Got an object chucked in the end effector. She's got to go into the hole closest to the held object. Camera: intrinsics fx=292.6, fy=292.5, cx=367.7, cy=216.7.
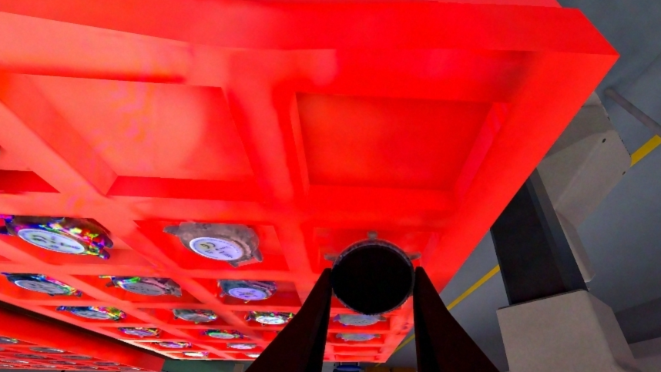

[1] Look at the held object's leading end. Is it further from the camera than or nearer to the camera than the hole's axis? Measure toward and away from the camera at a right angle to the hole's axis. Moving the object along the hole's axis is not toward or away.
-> nearer

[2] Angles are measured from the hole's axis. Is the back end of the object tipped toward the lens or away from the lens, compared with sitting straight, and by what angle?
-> Toward the lens, 39°

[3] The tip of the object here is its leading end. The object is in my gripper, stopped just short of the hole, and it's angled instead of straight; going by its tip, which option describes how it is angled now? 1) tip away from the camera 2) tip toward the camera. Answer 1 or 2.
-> 1
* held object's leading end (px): [372, 270]
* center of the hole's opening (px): [373, 254]
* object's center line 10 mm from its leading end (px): [373, 280]
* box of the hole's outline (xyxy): [309, 226, 444, 275]
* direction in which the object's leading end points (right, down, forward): [-0.01, -0.30, 0.96]
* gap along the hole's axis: 13 mm
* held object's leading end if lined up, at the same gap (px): [373, 275]
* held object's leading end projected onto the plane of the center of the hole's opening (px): [372, 249]
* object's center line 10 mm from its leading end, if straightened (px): [372, 288]
